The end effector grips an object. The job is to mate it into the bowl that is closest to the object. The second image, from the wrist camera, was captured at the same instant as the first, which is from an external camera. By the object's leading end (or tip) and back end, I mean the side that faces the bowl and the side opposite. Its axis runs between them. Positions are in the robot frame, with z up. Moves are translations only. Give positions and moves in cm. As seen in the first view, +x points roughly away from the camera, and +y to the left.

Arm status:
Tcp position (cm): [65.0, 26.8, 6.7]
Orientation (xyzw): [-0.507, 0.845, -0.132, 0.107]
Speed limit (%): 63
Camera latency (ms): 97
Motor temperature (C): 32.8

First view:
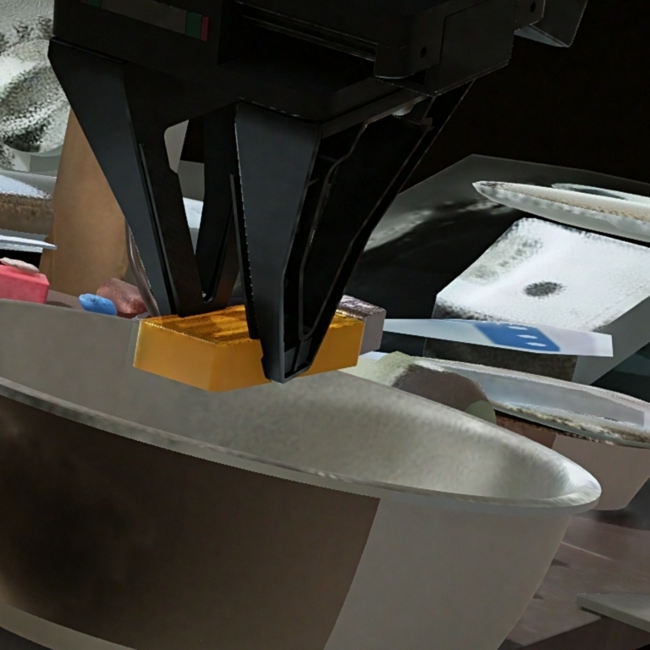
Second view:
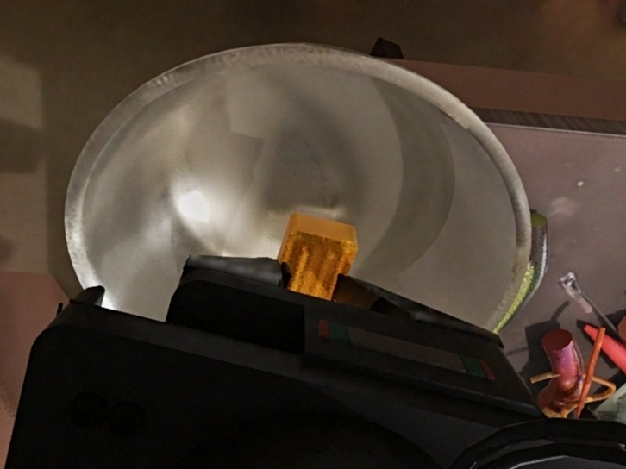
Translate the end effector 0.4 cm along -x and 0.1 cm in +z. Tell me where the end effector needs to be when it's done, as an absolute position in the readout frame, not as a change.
[64.6, 26.8, 6.8]
